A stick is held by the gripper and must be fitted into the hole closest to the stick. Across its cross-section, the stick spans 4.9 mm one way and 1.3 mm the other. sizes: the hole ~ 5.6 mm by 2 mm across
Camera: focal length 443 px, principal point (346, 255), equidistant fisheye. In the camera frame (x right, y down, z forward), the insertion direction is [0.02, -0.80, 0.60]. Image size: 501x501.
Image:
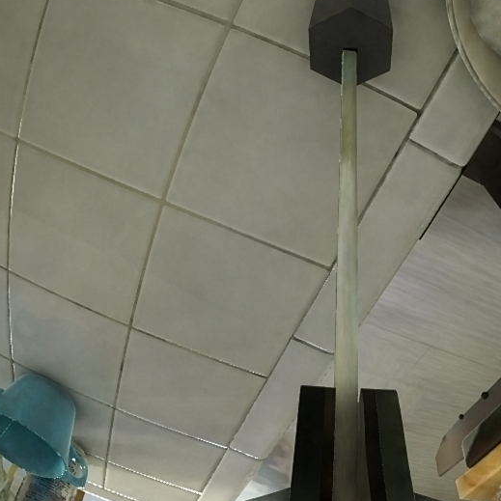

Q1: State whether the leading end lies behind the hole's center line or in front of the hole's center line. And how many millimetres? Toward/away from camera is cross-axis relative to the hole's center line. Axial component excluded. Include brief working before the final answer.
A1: Leading end at (349, 52), hole at (350, 50)
Gap along the axis ≈ 6.5 mm
Pushed straight in, it lands at (349, 44)
Its miss has a component of 5.3 px toward the viewer
Scale that way ≈ 2.31 px/mm
Offset = 5.3 / 2.31 = 2.3 mm
Answer: 2.3 mm in front
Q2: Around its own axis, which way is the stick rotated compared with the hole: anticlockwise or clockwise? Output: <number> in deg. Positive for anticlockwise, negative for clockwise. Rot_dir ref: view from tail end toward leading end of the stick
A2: -8
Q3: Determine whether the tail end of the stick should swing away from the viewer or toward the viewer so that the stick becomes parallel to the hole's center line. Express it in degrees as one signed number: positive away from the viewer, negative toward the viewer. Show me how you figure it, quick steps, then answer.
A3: Leading end at (349, 52)
50 mm back along its center line: (348, 146)
If it were straight, that would be at (346, 132)
The difference has a component of 14.4 px away from the viewer
At about 2.8 px/mm, that's 14.4 / 2.8 = 5.1 mm
Its tail end leans asin(5.1 / 50) = 6° that way, so its leading end points toward the viewer
Answer: -6
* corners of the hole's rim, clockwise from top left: (343, 47), (357, 47), (357, 52), (343, 52)
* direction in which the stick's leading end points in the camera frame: [0.01, -0.86, 0.52]
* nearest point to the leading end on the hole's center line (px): (350, 57)
